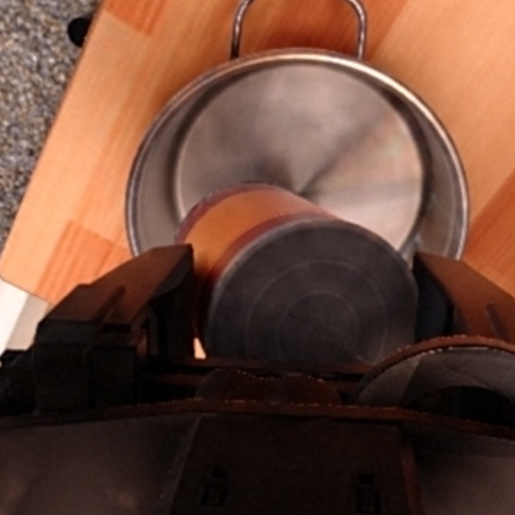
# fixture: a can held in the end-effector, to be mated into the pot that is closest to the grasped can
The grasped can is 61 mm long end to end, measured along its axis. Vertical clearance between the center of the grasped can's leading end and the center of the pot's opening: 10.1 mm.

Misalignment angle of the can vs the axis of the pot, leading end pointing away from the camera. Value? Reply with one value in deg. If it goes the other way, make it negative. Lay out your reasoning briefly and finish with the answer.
Leading end at (250, 261)
50 mm back along its center line: (301, 315)
If it were straight, that would be at (230, 369)
The difference has a component of 52.5 px towards the camera
At about 3.88 px/mm, that's 52.5 / 3.88 = 13.5 mm
Its tail end leans asin(13.5 / 50) = 16° that way, so its leading end points away from the camera
So: 16
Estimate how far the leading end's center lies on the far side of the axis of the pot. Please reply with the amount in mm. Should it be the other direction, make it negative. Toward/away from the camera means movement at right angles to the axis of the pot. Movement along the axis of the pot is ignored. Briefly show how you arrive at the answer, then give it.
Leading end at (250, 261), pot at (295, 230)
Gap along the axis ≈ 10.1 mm
Pushed straight in, it lands at (253, 244)
Its miss has a component of 19.4 px away from the camera
Scale that way ≈ 3.13 px/mm
Offset = 19.4 / 3.13 = 6.2 mm
So: 6.2
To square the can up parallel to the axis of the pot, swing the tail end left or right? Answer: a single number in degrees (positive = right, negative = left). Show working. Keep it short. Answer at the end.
Leading end at (250, 261)
50 mm back along its center line: (301, 315)
If it were straight, that would be at (230, 369)
The difference has a component of 63.7 px right
At about 4.72 px/mm, that's 63.7 / 4.72 = 13.5 mm
Its tail end leans asin(13.5 / 50) = 16° that way, so its leading end points left
So: -16
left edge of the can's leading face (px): (169, 255)
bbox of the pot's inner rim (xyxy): [136, 63, 459, 361]
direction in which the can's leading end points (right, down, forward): [-0.26, -0.28, 0.92]
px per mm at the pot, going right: 3.5
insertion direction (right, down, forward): [0.05, -0.51, 0.86]
